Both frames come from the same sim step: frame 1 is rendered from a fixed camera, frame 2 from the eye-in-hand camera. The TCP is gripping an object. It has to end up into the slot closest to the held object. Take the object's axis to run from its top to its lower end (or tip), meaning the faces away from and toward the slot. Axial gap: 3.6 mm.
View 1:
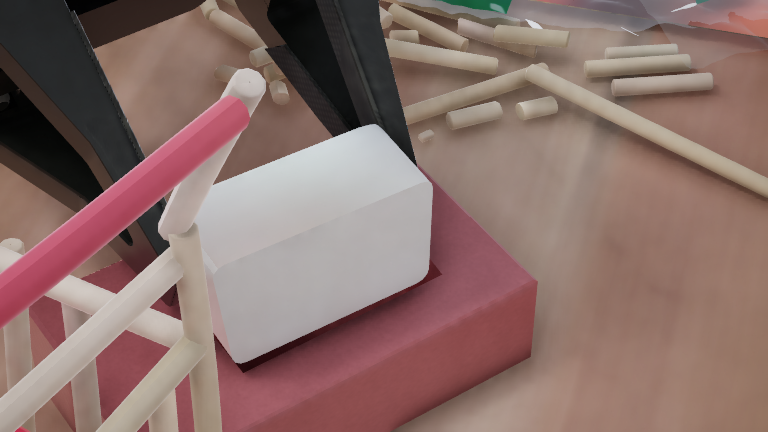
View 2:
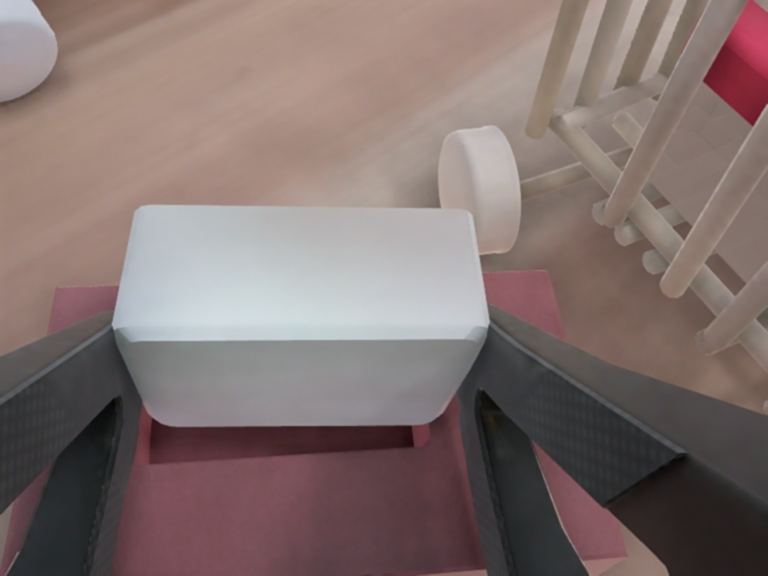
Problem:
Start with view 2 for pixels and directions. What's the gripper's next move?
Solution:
Turn the object 3° counterclockwise, as seen from its top. Move the object 5 mm left and 2 mm to the near side. Then guide it straight in.

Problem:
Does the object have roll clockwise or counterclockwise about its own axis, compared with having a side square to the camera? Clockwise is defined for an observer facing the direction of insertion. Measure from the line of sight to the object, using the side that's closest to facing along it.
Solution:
Clockwise
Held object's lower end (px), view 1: (305, 291)
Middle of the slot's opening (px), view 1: (317, 288)
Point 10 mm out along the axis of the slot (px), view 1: (316, 257)
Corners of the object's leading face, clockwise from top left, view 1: (187, 299), (369, 222), (422, 284), (235, 367)
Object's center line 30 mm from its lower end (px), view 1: (302, 193)
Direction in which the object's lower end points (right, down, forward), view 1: [-0.01, 0.71, 0.70]
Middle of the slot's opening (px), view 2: (279, 392)
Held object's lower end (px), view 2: (303, 370)
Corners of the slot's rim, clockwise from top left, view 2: (135, 341), (415, 328), (431, 445), (120, 466)
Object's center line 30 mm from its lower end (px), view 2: (300, 273)
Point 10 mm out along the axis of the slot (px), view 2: (276, 366)
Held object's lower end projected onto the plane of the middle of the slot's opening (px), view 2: (304, 379)
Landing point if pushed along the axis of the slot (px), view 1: (305, 303)

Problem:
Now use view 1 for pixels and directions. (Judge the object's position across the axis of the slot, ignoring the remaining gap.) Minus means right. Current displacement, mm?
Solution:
3 mm

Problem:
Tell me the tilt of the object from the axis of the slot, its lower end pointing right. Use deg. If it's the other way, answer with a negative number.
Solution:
0

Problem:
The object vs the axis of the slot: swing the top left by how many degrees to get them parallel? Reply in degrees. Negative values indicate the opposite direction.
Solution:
0
